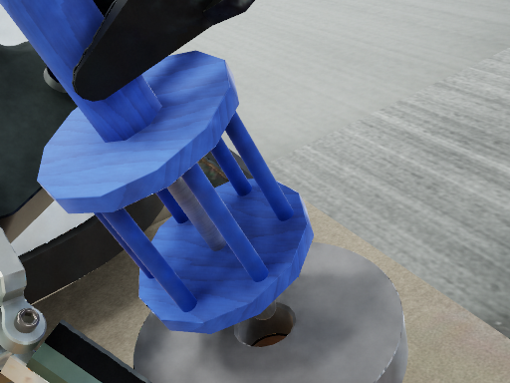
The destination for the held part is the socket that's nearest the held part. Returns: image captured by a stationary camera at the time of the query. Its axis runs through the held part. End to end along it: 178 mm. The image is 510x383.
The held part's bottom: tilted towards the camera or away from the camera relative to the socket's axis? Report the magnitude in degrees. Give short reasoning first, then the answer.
If it were straight, the held part would be seen about 50° from end-on
It's seen about 44° from end-on
Its top leans 50 - 44 = 6° towards the camera, so its bottom points away from the camera
Answer: away, 6°
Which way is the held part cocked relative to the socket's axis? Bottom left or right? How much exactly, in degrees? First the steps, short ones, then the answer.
Bottom at [268, 314]
50 mm back along its center line: [186, 197]
If it were straight, that would be at [227, 167]
The difference has a component of 47.2 px left
At about 3.97 px/mm, that's 47.2 / 3.97 = 11.9 mm
Its top leans asin(11.9 / 50) = 14° that way, so its bottom points right
Answer: right, 14°
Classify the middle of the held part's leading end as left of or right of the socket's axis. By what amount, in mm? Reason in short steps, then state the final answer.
Bottom at [268, 314], socket at [264, 324]
Gap along the axis ≈ 2.5 mm
Pushed straight in, it lands at [269, 320]
Its miss has a component of 6.0 px right
Scale that way ≈ 3.41 px/mm
Offset = 6.0 / 3.41 = 1.8 mm
Answer: right, 1.8 mm
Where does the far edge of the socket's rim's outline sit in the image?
[259, 305]
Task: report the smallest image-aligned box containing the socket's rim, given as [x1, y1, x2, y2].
[236, 304, 293, 345]
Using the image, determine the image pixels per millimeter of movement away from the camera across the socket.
2.3
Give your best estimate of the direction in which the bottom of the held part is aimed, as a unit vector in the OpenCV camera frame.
[0.42, 0.69, 0.59]
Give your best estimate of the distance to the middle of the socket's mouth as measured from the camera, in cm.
20.2 cm
